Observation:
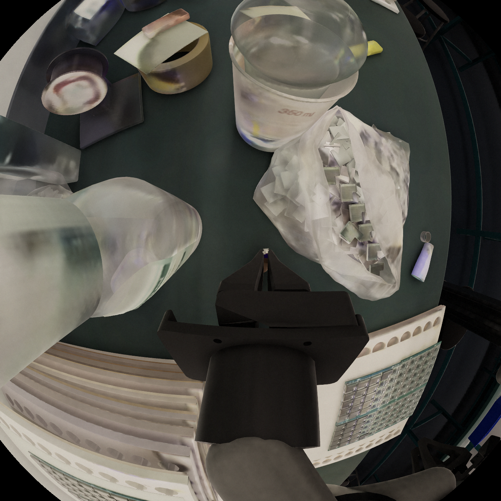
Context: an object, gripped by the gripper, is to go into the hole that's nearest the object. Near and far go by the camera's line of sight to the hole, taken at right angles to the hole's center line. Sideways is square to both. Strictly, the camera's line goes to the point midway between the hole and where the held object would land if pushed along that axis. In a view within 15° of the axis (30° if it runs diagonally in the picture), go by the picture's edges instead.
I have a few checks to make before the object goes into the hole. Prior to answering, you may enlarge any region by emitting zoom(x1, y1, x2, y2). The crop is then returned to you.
zoom(220, 200, 320, 300)
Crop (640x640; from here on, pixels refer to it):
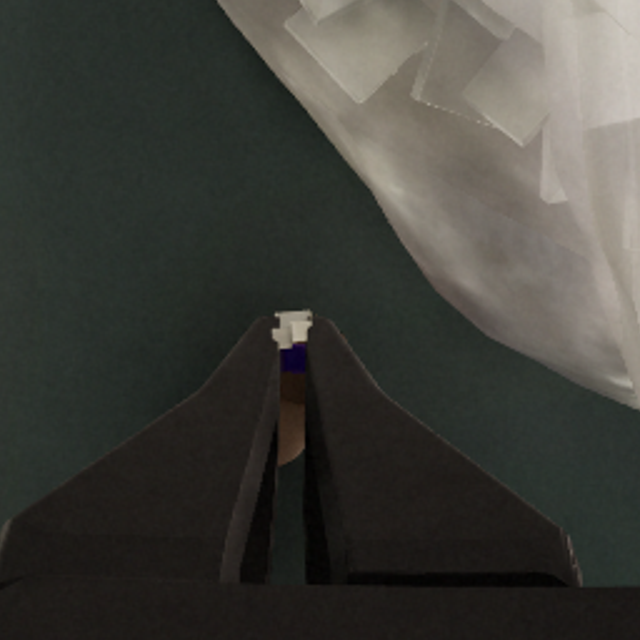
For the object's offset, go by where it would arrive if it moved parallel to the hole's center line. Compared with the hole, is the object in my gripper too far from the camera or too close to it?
It's too far from the camera.
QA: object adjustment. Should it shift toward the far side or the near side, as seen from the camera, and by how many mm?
Near side, 1.4 mm
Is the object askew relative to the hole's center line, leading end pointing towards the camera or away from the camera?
Away
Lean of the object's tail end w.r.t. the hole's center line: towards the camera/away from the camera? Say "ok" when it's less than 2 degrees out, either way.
Towards
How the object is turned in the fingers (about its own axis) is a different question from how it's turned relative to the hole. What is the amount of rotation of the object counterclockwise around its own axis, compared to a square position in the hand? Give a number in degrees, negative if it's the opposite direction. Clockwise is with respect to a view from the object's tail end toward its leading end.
6
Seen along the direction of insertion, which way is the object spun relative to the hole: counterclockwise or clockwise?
It's spun counterclockwise.
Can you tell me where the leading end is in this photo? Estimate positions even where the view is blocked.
(293, 320)
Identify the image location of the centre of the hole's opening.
(305, 359)
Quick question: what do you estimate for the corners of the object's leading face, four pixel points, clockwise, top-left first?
(274, 313), (310, 310), (312, 328), (276, 331)
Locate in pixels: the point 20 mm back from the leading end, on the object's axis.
(292, 337)
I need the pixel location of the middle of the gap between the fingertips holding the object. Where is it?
(292, 354)
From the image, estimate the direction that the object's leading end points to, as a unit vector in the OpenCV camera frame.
[0.08, -0.10, 0.99]
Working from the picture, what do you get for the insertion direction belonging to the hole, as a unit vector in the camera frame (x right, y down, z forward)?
[-0.10, 0.34, 0.93]
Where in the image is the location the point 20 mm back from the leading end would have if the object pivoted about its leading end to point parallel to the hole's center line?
(320, 265)
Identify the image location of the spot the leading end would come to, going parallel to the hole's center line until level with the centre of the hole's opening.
(285, 338)
